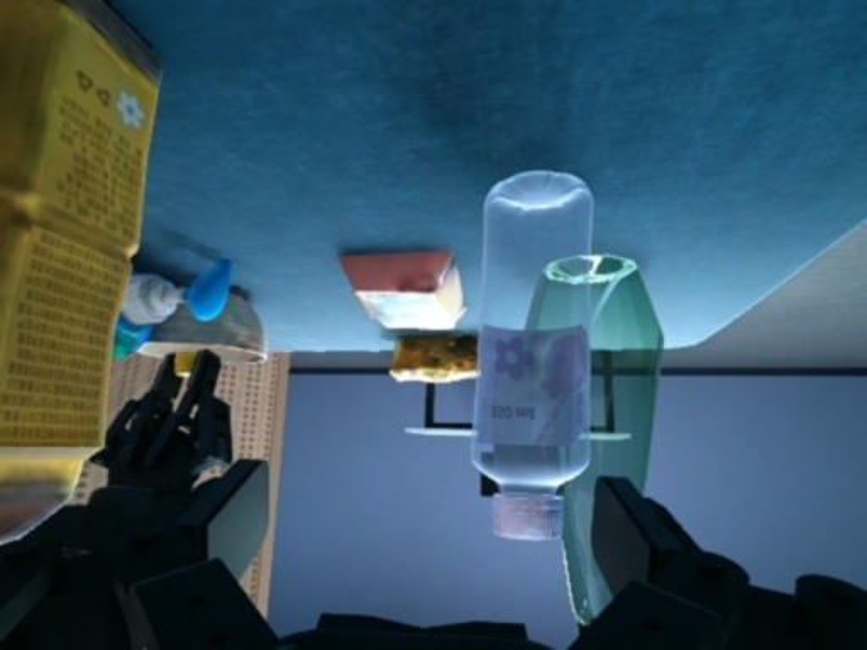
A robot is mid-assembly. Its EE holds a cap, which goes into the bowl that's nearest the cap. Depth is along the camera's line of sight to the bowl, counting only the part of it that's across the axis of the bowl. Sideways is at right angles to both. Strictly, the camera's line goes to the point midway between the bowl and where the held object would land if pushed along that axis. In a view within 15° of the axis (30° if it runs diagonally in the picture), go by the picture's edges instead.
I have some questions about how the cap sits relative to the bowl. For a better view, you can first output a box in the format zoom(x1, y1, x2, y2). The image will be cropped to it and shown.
zoom(80, 160, 360, 440)
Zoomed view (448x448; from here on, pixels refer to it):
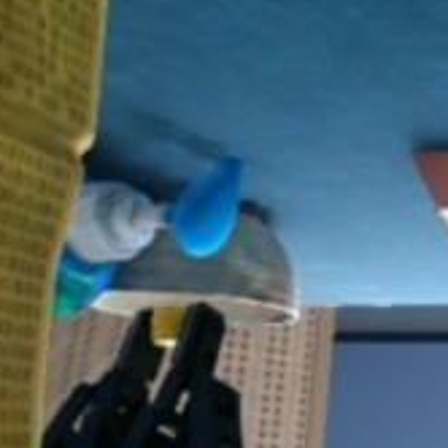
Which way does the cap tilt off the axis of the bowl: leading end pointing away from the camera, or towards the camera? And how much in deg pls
Away, 3°
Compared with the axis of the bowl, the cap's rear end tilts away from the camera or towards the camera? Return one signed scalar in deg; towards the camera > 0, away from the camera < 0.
3
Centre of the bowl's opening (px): (193, 310)
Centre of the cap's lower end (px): (184, 310)
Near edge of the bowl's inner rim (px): (195, 295)
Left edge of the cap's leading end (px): (153, 309)
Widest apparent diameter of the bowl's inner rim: 211 px
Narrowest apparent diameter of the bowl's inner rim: 28 px
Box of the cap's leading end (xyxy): [153, 305, 214, 315]
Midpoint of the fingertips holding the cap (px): (179, 322)
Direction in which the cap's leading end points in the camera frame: [-0.04, -0.97, 0.24]
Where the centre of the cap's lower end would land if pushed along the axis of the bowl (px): (184, 308)
